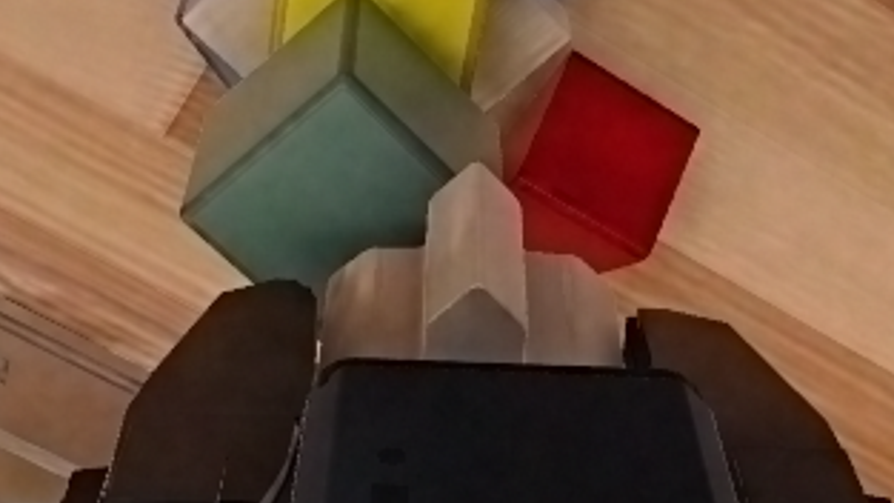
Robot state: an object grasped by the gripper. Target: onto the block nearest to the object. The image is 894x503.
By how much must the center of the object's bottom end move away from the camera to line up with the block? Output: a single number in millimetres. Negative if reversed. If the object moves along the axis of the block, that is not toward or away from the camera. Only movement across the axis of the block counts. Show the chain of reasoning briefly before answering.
Leading end at (469, 286), block at (342, 226)
Gap along the axis ≈ 9.5 mm
Pushed straight on, it lands at (468, 245)
Its miss has a component of 14.2 px farther from the camera
Scale that way ≈ 7.1 px/mm
Offset = 14.2 / 7.1 = 2.0 mm
Answer: -2.0
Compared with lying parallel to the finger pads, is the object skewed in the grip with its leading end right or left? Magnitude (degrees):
0 deg
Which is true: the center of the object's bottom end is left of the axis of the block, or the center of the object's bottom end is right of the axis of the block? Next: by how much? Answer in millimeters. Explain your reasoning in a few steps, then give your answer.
Leading end at (469, 286), block at (342, 226)
Gap along the axis ≈ 9.5 mm
Pushed straight on, it lands at (468, 245)
Its miss has a component of 126.8 px right
Scale that way ≈ 8.18 px/mm
Offset = 126.8 / 8.18 = 15.5 mm
Answer: 15.5 mm right
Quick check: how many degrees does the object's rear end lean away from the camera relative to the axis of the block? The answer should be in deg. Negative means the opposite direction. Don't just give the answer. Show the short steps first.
If it were straight, the object would be seen about 32° from end-on
It's seen about 34° from end-on
Its rear end leans 34 - 32 = 2° farther from the camera, so its leading end points closer to the camera
Answer: 2
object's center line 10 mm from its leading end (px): (470, 336)
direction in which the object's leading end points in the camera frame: [0.03, -0.51, 0.86]
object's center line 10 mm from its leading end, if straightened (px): (471, 333)
